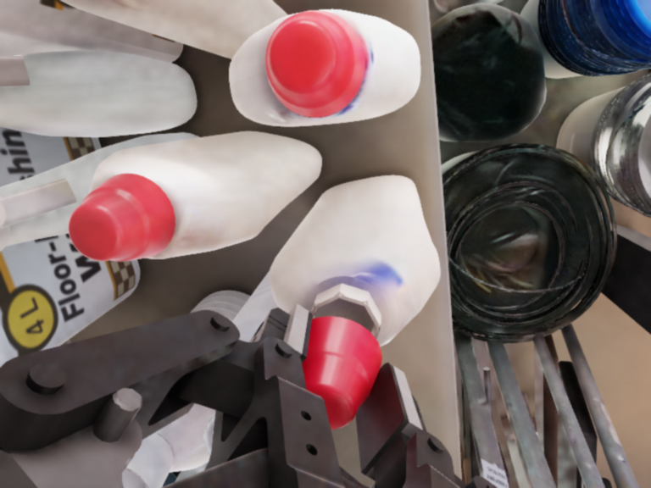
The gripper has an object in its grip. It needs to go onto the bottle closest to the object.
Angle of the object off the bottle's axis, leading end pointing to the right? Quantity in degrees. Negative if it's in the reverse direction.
+0.2

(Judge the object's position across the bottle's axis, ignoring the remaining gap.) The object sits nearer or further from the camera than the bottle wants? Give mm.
Further, 7.4 mm.

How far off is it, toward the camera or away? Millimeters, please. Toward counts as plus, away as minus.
-7.4 mm

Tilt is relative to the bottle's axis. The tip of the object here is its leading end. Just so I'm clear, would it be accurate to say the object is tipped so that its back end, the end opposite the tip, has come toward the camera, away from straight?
No

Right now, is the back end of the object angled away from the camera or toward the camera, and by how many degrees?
Away from the camera, 11.2 degrees

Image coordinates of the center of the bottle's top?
[342, 330]

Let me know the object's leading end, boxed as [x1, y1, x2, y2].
[290, 314, 381, 387]

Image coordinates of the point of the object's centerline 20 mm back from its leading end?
[326, 392]

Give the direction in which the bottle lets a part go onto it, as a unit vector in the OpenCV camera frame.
[0.13, -0.28, 0.95]

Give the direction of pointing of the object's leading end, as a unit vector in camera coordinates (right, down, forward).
[0.16, -0.46, 0.87]

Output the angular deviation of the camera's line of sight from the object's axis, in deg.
41.8 degrees

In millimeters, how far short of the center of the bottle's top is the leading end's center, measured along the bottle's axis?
4.8 mm

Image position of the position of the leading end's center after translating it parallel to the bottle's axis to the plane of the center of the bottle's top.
[336, 346]

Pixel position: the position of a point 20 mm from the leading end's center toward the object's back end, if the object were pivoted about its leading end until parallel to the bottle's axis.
[328, 383]
